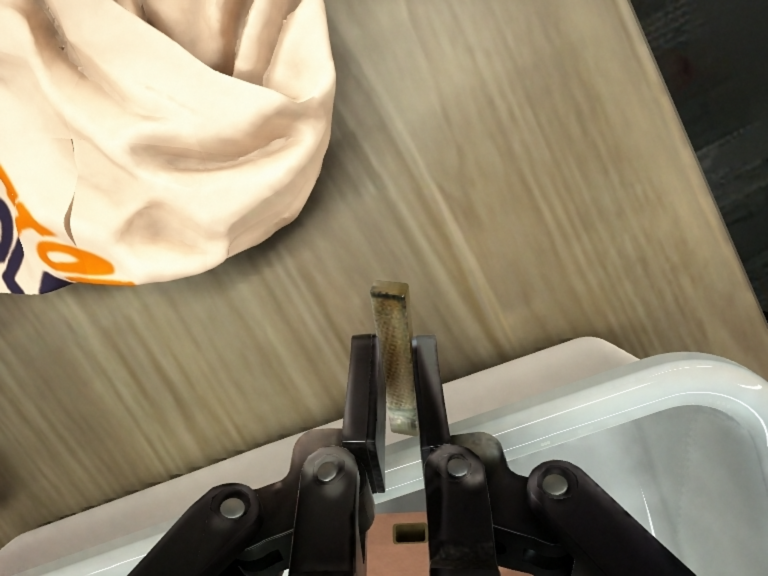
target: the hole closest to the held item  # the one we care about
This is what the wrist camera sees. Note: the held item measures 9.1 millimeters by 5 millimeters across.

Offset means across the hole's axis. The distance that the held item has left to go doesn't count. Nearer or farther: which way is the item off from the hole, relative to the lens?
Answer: Nearer
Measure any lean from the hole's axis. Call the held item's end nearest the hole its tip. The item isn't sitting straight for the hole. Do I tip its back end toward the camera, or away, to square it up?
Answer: Away
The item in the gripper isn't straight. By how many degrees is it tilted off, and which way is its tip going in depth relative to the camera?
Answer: 8°, tip away from the camera
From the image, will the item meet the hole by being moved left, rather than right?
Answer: Yes
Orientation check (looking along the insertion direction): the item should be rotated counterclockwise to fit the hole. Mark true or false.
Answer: True
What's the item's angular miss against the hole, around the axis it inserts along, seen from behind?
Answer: 15 degrees clockwise
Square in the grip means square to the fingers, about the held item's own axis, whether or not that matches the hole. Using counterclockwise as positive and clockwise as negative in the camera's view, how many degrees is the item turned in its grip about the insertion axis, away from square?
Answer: -14°
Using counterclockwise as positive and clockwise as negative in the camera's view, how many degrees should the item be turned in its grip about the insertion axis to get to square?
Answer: +14°
